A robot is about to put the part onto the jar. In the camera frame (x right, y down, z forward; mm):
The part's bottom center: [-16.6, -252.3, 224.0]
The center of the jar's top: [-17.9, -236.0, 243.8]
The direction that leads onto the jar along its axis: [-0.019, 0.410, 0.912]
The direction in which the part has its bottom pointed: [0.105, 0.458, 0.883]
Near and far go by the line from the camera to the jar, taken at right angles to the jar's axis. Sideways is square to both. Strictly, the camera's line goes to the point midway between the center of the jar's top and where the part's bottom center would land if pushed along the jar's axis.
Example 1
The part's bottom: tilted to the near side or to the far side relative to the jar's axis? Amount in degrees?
near side, 3.6°

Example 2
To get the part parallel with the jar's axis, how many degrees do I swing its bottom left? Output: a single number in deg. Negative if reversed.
6.9

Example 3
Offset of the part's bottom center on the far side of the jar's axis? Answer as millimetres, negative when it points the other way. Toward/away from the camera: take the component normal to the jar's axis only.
7

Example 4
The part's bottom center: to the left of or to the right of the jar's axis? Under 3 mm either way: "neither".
neither
